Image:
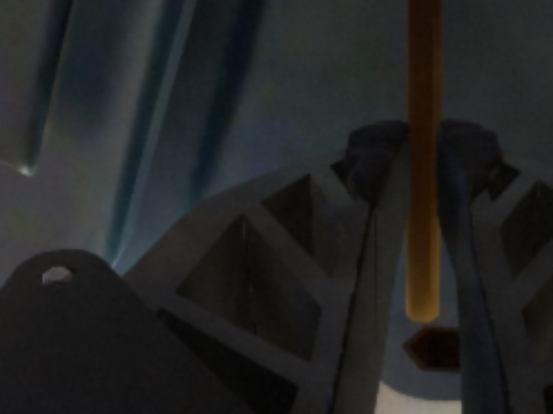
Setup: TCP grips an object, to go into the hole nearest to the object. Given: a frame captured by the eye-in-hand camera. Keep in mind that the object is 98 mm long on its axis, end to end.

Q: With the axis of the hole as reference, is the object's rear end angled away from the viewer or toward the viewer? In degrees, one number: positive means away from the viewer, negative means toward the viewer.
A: 7

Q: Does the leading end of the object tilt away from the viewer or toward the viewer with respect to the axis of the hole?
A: Toward

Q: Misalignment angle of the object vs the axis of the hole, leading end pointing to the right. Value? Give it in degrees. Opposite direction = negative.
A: 0
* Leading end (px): (422, 314)
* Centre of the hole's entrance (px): (444, 348)
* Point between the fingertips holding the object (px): (424, 171)
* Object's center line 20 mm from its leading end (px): (423, 191)
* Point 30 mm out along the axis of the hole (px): (448, 182)
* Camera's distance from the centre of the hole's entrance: 13.7 cm
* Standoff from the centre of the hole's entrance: 8.1 mm
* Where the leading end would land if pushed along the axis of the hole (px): (422, 355)
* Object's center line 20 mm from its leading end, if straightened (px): (423, 199)
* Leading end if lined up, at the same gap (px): (445, 308)
